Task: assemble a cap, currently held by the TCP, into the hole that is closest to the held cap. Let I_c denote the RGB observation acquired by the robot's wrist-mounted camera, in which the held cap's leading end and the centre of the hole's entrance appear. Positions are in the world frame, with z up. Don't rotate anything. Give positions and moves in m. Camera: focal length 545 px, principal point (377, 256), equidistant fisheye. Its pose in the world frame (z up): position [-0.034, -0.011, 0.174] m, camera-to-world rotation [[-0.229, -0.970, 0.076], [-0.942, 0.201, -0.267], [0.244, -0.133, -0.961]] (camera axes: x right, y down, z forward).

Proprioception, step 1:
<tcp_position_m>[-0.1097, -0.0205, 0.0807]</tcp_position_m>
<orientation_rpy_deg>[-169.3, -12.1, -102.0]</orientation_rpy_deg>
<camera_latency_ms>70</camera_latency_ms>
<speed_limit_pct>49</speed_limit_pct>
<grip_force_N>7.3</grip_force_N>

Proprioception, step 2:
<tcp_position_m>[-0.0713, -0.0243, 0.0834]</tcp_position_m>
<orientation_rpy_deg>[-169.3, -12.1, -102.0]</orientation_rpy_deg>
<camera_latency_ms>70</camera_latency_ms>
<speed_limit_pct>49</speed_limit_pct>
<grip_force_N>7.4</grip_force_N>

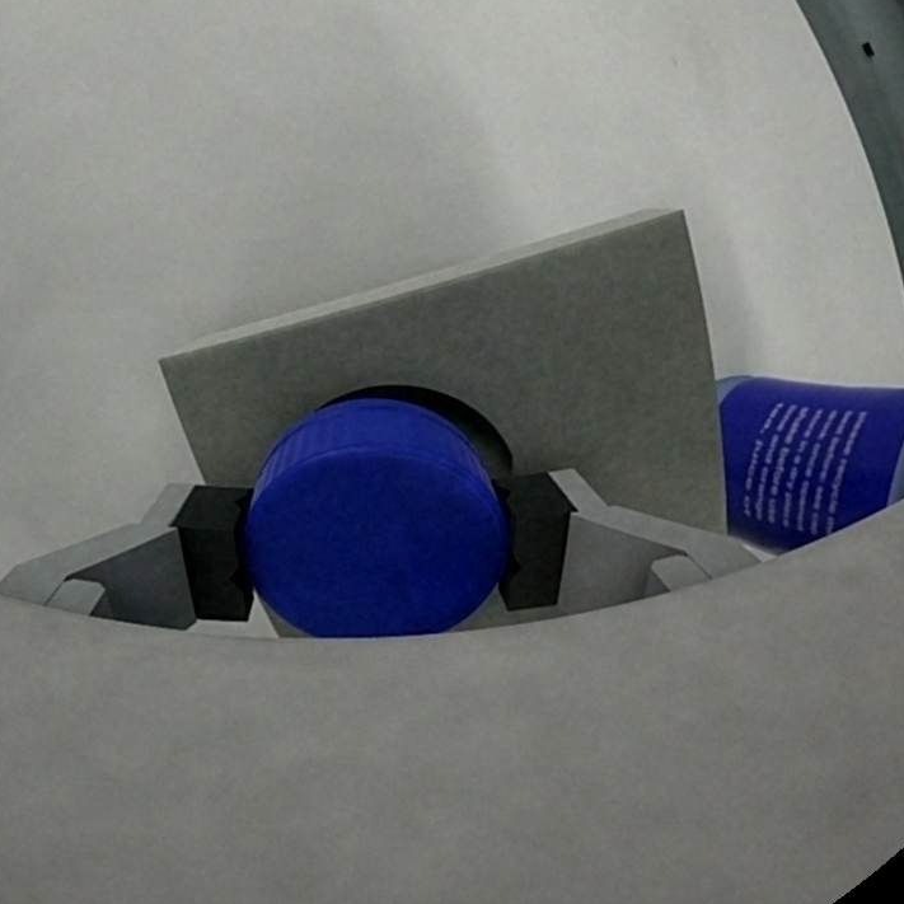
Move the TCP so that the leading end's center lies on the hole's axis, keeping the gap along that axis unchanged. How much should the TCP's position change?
[-0.0027, -0.0031, 0.0009]
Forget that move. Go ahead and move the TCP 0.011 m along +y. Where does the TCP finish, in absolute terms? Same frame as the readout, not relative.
[-0.0713, -0.0133, 0.0834]
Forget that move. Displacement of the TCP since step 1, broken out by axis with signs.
[0.0384, -0.0038, 0.0027]
